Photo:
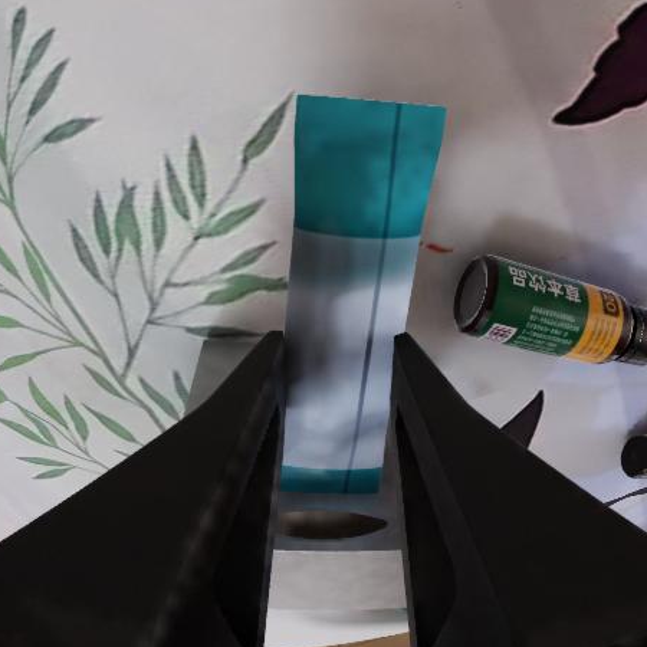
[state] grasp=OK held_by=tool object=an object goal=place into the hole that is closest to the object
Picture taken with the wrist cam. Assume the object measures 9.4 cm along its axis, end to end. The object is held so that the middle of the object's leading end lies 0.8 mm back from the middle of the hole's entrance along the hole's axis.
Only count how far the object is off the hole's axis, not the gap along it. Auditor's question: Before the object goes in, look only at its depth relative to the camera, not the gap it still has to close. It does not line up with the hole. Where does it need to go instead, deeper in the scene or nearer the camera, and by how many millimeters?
Nearer the camera, 10 mm
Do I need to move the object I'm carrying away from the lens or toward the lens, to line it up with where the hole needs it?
I need to move it toward the lens.
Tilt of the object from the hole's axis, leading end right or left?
left
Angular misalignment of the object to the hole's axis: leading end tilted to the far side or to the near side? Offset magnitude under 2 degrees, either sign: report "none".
near side
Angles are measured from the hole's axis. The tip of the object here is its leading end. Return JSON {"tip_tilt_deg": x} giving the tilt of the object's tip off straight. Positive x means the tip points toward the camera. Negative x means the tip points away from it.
{"tip_tilt_deg": 4}
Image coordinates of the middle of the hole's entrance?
(322, 524)
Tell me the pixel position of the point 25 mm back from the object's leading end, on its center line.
(335, 420)
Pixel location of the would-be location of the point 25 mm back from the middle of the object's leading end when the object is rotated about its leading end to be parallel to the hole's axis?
(331, 426)
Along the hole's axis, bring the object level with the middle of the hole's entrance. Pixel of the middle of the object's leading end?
(325, 494)
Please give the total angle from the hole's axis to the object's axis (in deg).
5
